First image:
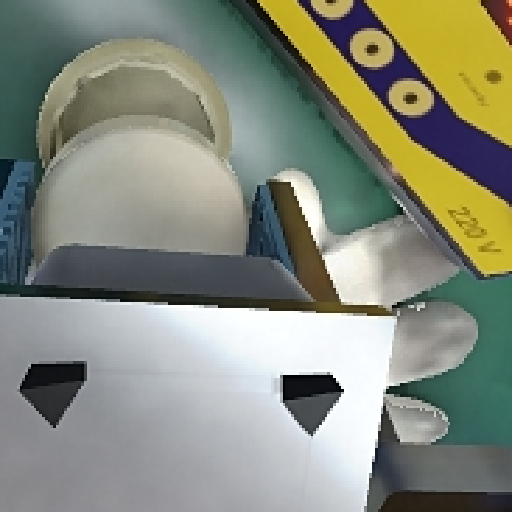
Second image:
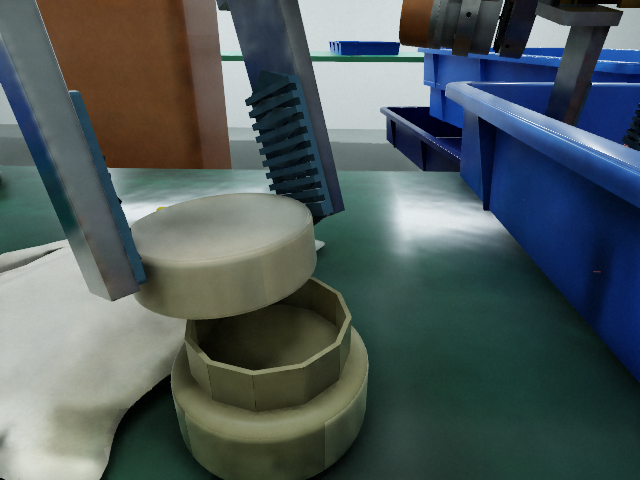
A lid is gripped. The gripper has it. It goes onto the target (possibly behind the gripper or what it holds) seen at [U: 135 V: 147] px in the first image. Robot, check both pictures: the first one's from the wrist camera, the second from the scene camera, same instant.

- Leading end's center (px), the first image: x=140, y=213
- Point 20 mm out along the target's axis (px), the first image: x=134, y=160
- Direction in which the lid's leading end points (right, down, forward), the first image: [-0.07, -0.31, 0.95]
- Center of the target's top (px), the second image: x=269, y=313
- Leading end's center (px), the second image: x=228, y=269
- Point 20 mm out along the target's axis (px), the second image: x=265, y=251
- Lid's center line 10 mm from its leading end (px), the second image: x=222, y=238
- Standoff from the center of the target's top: 8.7 mm
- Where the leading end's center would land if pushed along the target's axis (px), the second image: x=230, y=293
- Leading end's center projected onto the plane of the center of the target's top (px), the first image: x=140, y=204
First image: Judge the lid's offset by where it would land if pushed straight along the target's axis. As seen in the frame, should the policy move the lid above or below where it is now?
Above
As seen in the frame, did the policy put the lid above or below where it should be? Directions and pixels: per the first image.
Below
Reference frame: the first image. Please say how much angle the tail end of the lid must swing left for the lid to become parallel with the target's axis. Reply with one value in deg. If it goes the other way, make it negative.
1
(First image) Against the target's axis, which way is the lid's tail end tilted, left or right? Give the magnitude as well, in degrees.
1° right
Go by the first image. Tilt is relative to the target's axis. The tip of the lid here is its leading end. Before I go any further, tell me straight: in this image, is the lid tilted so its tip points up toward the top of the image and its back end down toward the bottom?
Yes
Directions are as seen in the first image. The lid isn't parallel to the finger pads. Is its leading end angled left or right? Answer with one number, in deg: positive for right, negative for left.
0
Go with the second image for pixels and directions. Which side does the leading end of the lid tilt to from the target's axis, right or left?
Right
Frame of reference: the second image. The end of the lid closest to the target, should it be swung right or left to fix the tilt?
It should be swung left.
